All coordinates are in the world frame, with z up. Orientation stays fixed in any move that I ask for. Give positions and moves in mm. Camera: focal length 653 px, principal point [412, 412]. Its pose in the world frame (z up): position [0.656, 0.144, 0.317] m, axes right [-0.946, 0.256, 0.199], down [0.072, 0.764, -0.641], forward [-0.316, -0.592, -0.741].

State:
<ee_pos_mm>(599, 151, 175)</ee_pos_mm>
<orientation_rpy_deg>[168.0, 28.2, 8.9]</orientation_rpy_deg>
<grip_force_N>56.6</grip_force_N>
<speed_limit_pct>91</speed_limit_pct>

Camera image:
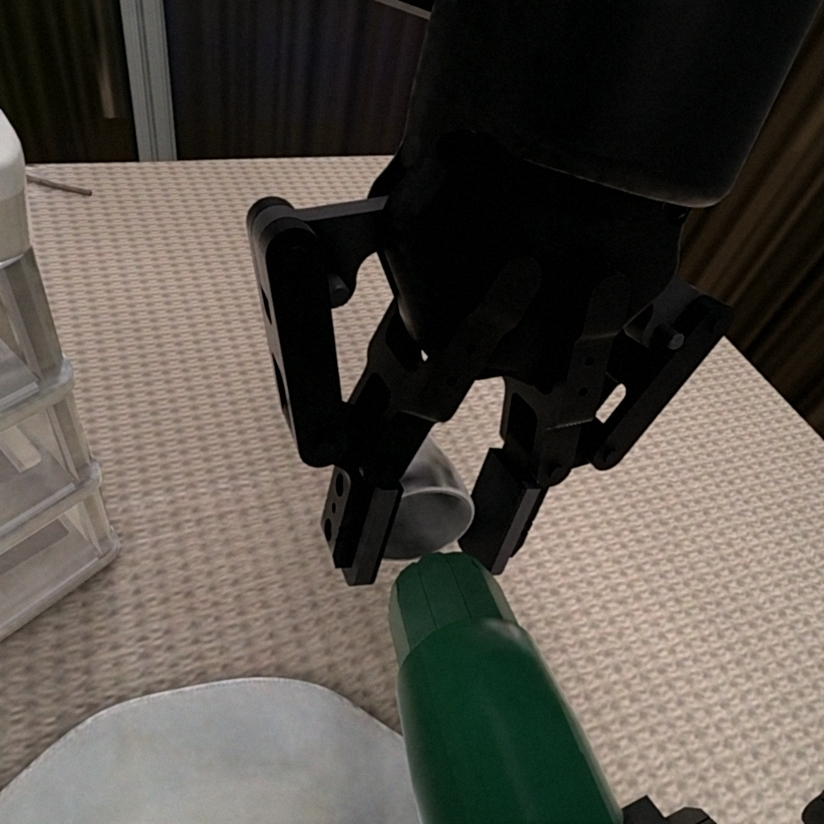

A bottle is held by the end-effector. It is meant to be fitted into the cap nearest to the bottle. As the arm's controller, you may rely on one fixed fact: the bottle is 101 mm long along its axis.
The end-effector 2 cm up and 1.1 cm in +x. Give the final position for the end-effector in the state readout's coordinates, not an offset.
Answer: (610, 151, 195)
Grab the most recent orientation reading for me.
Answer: [168.0, 28.2, 8.9]
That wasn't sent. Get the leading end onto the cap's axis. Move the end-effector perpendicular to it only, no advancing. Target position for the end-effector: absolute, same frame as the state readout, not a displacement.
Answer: (598, 151, 173)
